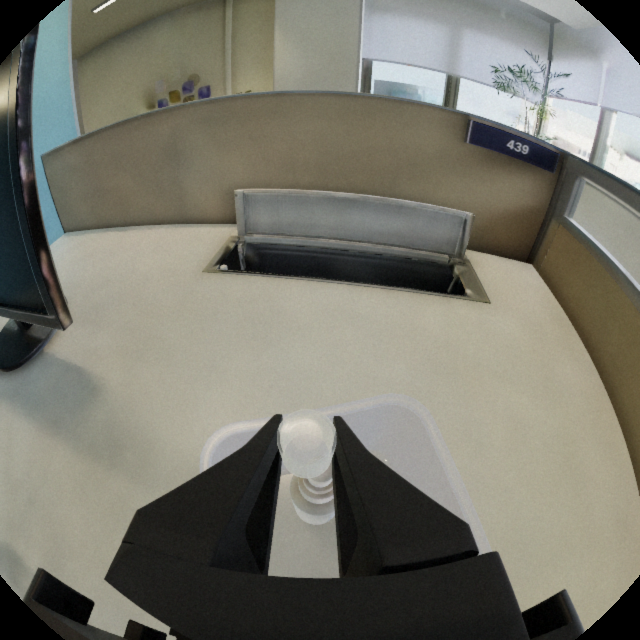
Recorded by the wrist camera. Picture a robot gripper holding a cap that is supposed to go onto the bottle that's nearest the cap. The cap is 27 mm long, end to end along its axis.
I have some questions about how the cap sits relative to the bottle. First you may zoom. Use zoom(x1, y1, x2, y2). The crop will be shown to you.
zoom(260, 390, 370, 500)
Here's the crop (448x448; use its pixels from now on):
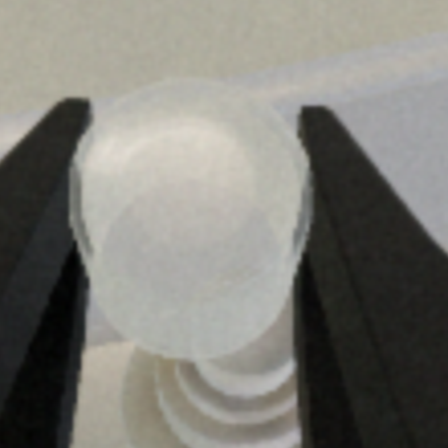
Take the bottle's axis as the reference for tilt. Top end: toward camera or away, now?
toward
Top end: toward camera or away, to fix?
away
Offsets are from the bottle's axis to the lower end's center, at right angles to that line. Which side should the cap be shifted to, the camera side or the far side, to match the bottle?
The camera side, 1.9 mm.
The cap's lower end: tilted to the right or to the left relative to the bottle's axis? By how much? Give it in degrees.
left, 1°
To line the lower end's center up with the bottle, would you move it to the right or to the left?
right
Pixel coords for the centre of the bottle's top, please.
(249, 317)
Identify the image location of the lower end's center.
(191, 264)
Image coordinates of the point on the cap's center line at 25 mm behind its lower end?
(190, 191)
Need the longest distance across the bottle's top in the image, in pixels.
118 px
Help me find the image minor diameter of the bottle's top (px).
107 px
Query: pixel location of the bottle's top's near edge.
(247, 373)
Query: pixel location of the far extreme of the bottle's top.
(251, 264)
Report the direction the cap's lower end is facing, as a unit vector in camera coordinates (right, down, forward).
[-0.04, 0.68, 0.74]
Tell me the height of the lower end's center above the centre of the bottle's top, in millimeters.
13.2 mm
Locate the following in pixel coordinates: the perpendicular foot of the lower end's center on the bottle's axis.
(253, 284)
